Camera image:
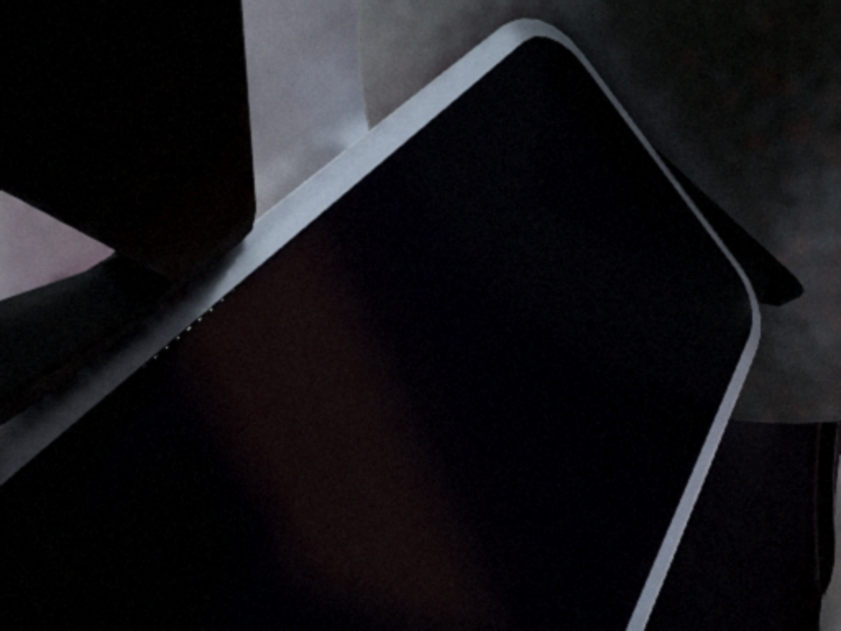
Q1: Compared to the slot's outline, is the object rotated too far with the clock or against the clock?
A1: with

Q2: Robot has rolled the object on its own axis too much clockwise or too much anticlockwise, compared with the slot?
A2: clockwise

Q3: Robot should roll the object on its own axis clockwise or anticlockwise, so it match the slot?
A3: anticlockwise

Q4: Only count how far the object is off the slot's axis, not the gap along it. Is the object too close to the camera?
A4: Yes.

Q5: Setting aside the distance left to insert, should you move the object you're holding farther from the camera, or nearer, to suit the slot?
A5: Farther

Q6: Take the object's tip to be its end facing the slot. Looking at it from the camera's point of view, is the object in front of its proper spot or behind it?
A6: front
